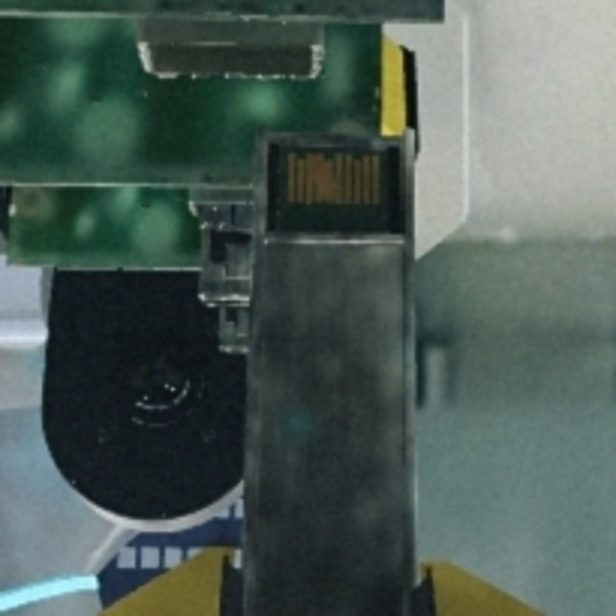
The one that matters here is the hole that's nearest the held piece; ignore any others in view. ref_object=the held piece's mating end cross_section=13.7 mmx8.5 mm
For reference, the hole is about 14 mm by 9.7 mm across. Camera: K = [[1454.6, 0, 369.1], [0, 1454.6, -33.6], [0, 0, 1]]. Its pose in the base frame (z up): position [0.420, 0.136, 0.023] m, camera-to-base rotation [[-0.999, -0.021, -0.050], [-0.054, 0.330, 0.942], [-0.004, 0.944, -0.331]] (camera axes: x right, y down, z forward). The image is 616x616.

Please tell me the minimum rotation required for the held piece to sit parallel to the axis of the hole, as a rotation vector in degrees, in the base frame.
[0, 0, 0]
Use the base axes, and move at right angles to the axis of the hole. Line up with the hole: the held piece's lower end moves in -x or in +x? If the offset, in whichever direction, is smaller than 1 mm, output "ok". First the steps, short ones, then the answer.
Move right ≈ -9.0 mm, along [-1.00, 0.01, 0.00]
Move away from the camera ≈ -3.8 mm, along [0.01, 1.00, 0.00]
x: -9.0 × -1.0 + -3.8 × 0.01 = 9.0 mm
Answer: +x
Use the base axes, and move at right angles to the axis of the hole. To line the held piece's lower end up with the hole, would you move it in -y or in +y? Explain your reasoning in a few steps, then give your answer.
Move right ≈ -9.0 mm, along [-1.00, 0.01, 0.00]
Move away from the camera ≈ -3.8 mm, along [0.01, 1.00, 0.00]
y: -9.0 × 0.01 + -3.8 × 1.0 = -3.9 mm
Answer: -y
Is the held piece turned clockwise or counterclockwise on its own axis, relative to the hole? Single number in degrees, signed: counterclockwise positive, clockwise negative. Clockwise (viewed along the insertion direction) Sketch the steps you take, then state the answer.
Across its leading end, its midline runs from (255, 127) to (410, 131)
Matched to the hole, that would run from (255, 128) to (410, 130)
So it's rolled about 2° clockwise
Answer: -2
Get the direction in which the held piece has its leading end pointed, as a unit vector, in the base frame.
[0.00, 0.01, -1.00]
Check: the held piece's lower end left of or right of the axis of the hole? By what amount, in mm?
9.0 mm right
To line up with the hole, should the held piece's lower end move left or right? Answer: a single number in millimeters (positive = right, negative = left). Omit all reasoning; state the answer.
-9.0
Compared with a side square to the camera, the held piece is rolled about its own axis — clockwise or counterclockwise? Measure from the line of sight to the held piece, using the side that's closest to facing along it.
clockwise
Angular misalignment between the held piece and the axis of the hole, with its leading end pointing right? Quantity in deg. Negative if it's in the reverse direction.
0
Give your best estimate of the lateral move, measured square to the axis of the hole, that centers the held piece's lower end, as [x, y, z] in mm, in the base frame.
[8.9, -3.8, 0.0]
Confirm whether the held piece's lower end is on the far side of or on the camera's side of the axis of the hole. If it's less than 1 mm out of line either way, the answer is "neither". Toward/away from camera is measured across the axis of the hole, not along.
far side
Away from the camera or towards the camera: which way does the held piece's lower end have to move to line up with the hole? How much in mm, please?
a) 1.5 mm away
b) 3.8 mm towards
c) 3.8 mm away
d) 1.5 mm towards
b
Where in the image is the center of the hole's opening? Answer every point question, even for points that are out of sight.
(231, 59)
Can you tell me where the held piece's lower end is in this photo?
(333, 129)
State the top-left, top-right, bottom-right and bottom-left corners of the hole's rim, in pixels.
(145, 42), (314, 45), (312, 75), (155, 73)
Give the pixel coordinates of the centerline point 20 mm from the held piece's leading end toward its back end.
(330, 364)
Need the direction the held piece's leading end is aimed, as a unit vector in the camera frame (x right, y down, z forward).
[0.00, -0.94, 0.34]
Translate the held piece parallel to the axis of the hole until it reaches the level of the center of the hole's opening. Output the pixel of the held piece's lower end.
(333, 73)
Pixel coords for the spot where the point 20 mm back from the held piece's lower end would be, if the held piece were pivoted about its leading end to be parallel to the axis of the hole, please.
(330, 364)
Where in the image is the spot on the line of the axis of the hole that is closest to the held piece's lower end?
(229, 117)
